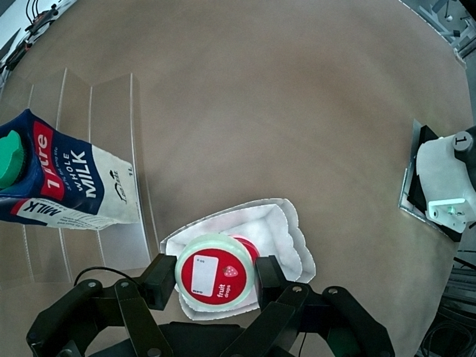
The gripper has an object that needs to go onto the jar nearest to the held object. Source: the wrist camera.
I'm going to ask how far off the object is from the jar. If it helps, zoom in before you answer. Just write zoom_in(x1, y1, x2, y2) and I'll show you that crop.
zoom_in(150, 197, 310, 357)
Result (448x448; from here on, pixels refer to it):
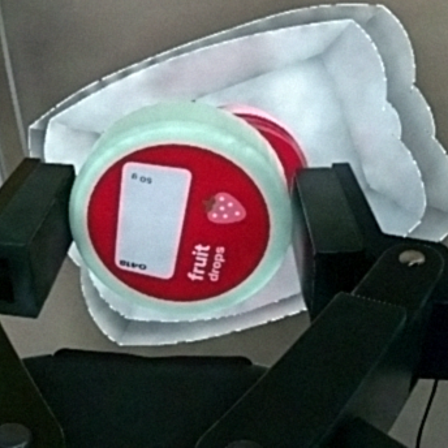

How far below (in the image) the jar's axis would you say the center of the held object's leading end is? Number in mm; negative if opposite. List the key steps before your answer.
Leading end at (183, 198), jar at (243, 196)
Gap along the axis ≈ 40.6 mm
Pushed straight on, it lands at (188, 171)
Its miss has a component of 25.0 px toward the top of the picture
Scale that way ≈ 2.89 px/mm
Offset = 25.0 / 2.89 = 8.7 mm
So: -8.7

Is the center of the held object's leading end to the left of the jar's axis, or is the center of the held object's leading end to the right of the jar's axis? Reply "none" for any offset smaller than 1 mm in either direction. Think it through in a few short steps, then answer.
Leading end at (183, 198), jar at (243, 196)
Gap along the axis ≈ 40.6 mm
Pushed straight on, it lands at (188, 171)
Its miss has a component of 55.4 px left
Scale that way ≈ 3.02 px/mm
Offset = 55.4 / 3.02 = 18.3 mm
So: Left

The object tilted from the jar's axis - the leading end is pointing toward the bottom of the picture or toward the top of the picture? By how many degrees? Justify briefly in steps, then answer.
Leading end at (183, 198)
10 mm back along its center line: (181, 214)
If it were straight, that would be at (182, 206)
The difference has a component of 8.4 px toward the bottom of the picture
At about 3.77 px/mm, that's 8.4 / 3.77 = 2.2 mm
Its rear end leans asin(2.2 / 10) = 13° that way, so its leading end points toward the top of the picture
So: Up, 13°
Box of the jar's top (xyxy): [172, 127, 314, 262]
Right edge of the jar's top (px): (314, 194)
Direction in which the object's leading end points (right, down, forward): [-0.03, -0.04, 1.00]
